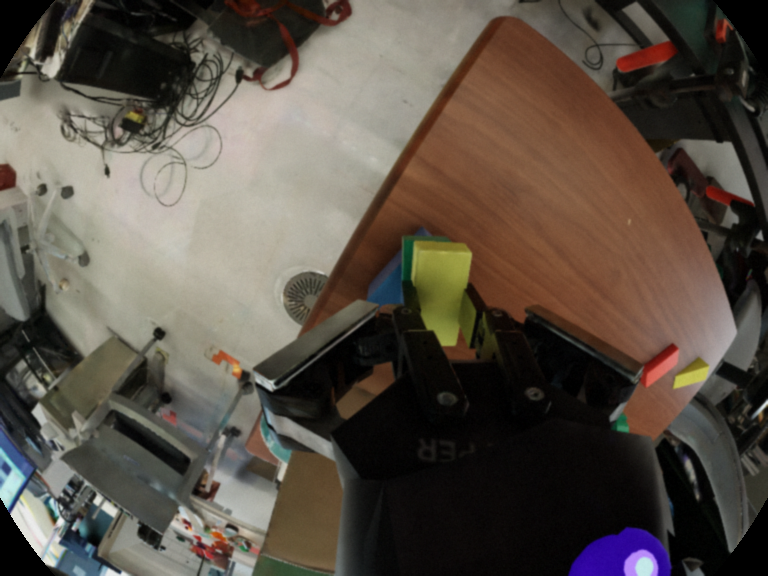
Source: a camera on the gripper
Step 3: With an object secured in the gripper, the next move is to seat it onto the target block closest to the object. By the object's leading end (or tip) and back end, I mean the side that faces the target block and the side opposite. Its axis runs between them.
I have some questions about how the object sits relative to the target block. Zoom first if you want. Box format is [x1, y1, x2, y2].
[360, 180, 550, 370]
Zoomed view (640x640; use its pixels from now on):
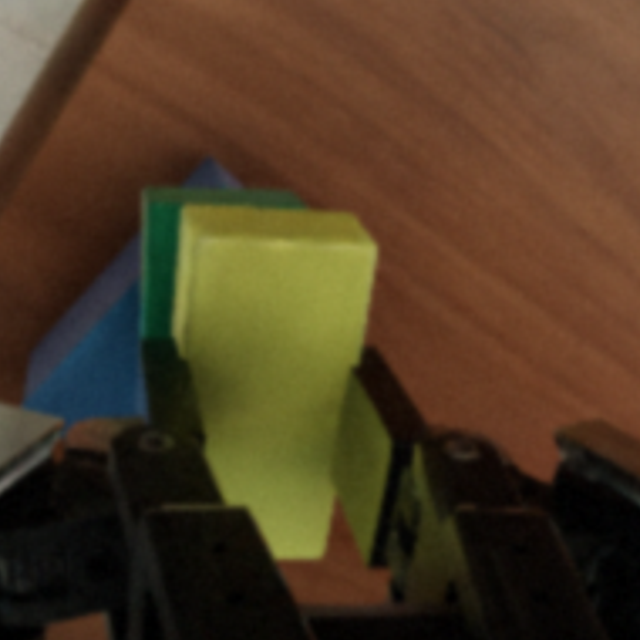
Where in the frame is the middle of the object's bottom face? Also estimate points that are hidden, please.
(251, 370)
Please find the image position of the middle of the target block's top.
(220, 369)
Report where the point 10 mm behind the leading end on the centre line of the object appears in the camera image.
(259, 399)
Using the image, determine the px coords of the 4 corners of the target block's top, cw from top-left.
(146, 203), (310, 207), (283, 514), (137, 514)
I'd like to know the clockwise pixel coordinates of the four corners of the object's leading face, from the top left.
(181, 201), (356, 210), (307, 512), (155, 509)
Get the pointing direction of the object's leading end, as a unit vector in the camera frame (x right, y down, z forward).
[0.01, -0.46, 0.89]
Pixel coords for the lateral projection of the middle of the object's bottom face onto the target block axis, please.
(224, 382)
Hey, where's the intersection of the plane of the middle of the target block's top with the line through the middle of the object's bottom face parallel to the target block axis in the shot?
(247, 358)
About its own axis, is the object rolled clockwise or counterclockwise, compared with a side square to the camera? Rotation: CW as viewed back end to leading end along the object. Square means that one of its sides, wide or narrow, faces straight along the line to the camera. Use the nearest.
Clockwise
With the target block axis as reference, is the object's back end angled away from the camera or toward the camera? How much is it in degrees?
Away, 5°
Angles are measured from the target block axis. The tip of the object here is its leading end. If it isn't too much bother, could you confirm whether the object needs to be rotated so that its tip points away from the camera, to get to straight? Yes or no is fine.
Yes
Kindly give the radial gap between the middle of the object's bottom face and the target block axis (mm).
5.2 mm
